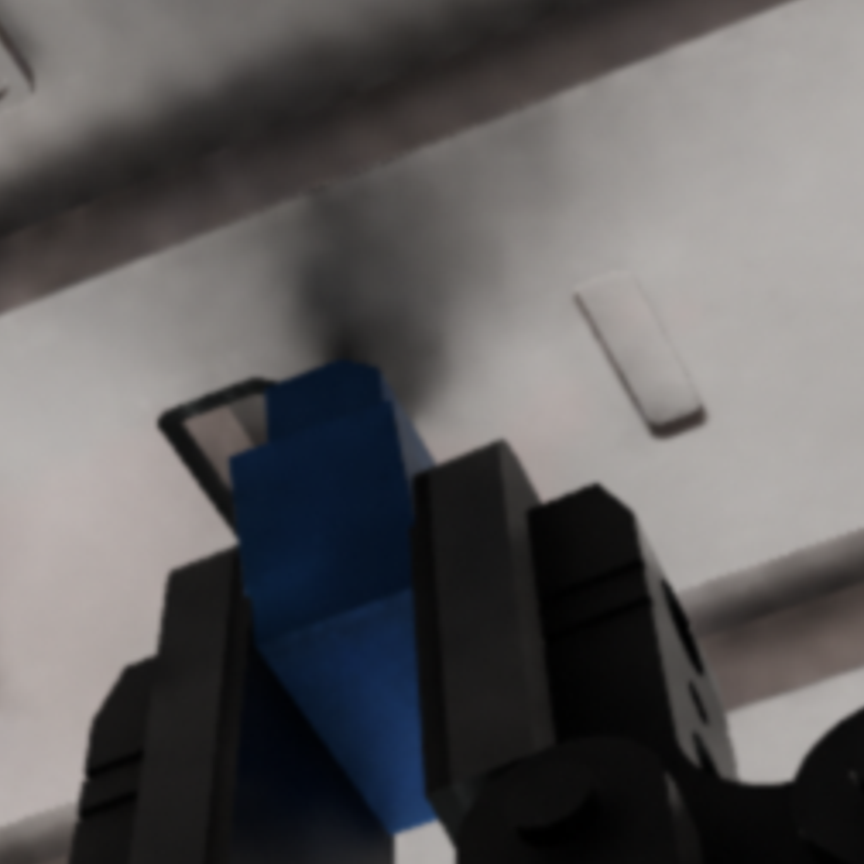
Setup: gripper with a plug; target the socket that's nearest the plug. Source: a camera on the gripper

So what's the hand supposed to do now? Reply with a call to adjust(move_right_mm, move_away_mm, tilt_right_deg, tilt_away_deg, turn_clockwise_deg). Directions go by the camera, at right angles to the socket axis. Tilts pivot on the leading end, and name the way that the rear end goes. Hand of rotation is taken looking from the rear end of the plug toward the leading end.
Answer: adjust(-5.4, 7.8, -2, 2, 0)

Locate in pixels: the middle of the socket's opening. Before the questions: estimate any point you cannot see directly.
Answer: (292, 480)

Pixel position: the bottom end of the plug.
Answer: (363, 446)

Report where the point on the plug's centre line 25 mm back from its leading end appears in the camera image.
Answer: (402, 704)

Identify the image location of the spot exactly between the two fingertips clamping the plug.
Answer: (401, 669)

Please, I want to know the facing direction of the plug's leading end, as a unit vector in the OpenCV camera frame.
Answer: [-0.06, -0.59, 0.81]

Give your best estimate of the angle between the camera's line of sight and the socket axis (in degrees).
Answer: 45°

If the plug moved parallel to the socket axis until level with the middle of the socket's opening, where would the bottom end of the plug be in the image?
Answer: (358, 398)

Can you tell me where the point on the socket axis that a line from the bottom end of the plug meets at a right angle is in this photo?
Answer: (295, 528)

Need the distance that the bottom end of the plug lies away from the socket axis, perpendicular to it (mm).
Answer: 9.5 mm
